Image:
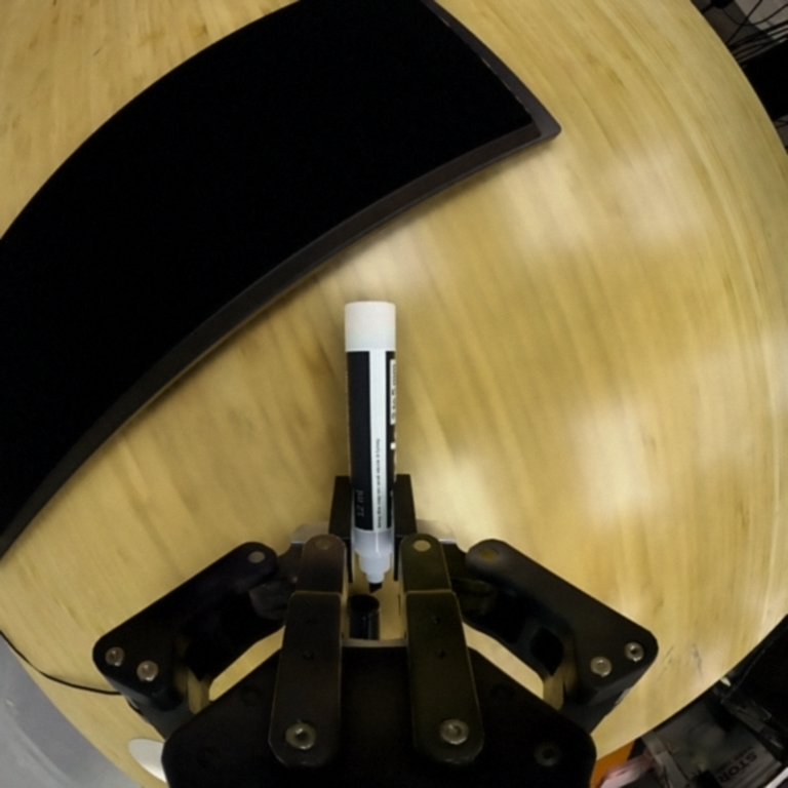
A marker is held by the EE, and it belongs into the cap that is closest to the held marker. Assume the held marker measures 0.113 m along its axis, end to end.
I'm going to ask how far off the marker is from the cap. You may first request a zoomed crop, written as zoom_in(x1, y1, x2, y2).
zoom_in(320, 520, 450, 650)
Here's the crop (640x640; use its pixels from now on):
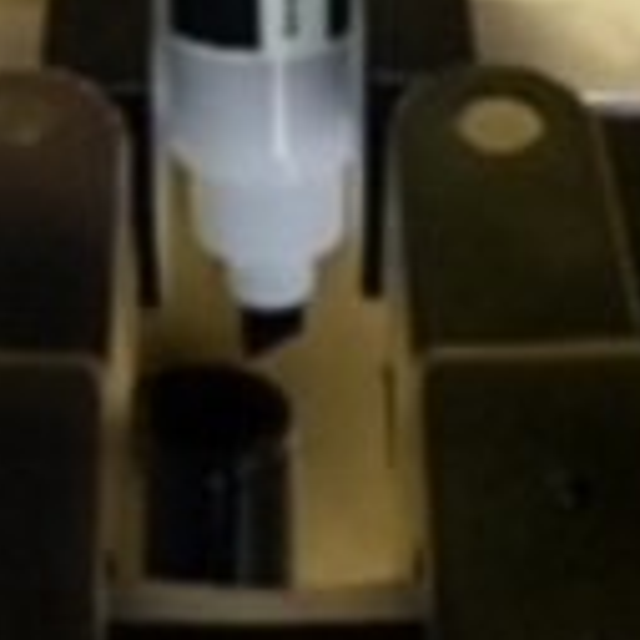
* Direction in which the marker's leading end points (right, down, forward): [0.01, 1.00, 0.09]
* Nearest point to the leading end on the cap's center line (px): [213, 317]
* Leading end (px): [263, 354]
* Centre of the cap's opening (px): [208, 407]

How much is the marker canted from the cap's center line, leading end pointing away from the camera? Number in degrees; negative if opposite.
0
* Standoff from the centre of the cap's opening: 1.01 cm
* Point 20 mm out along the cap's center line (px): [219, 222]
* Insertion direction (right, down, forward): [-0.08, 0.99, 0.09]

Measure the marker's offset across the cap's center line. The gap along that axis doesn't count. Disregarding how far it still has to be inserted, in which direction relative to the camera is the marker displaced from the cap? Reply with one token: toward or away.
toward

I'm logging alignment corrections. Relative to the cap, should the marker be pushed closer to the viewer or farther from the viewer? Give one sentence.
It should be pushed farther from the viewer.
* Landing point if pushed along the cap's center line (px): [256, 445]
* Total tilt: 5°
